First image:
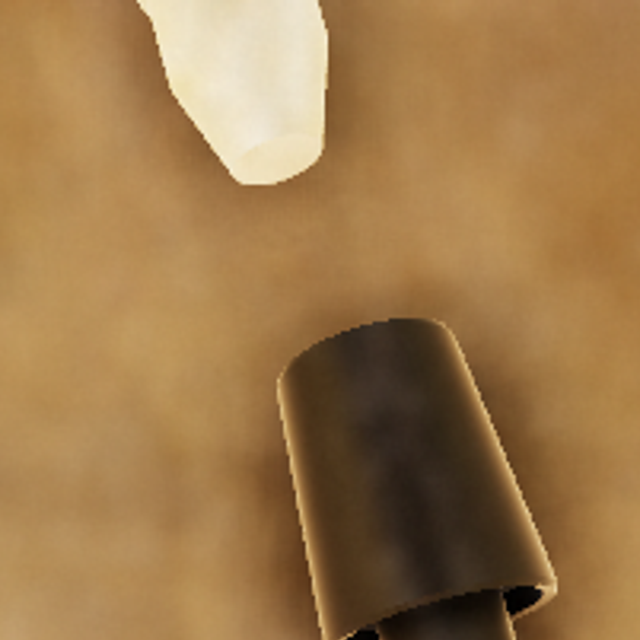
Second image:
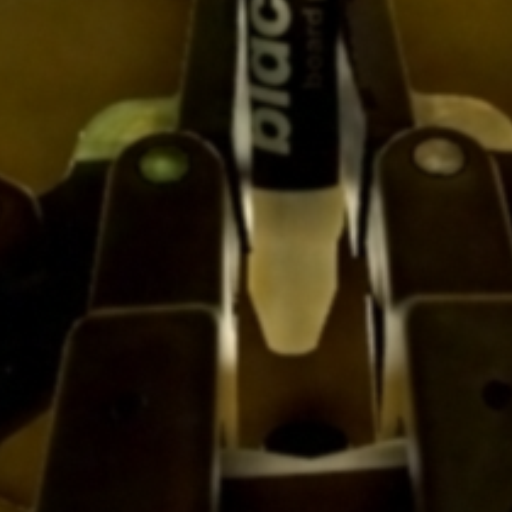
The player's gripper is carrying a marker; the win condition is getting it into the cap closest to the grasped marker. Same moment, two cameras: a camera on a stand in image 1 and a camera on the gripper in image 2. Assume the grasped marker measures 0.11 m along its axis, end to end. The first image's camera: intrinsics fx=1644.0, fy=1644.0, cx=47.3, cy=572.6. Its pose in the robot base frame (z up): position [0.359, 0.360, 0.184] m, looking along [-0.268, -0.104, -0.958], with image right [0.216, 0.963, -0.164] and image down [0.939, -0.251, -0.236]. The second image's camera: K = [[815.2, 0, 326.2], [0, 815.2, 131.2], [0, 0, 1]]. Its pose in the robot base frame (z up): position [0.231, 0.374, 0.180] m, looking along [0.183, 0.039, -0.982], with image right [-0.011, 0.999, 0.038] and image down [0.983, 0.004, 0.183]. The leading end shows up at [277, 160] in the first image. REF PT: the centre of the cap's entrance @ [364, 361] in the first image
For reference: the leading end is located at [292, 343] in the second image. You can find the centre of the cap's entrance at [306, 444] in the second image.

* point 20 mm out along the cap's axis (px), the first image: [303, 157]
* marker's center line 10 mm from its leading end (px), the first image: [248, 62]
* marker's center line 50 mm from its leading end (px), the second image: [292, 45]
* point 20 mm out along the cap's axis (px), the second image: [306, 336]
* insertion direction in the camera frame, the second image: [-0.01, 0.98, 0.18]
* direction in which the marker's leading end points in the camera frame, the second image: [-0.01, 0.98, 0.18]
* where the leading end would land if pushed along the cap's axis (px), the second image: [291, 450]
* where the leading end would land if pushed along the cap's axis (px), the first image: [335, 361]
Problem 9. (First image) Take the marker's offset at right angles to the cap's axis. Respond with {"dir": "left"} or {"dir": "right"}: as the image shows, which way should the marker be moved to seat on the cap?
{"dir": "right"}
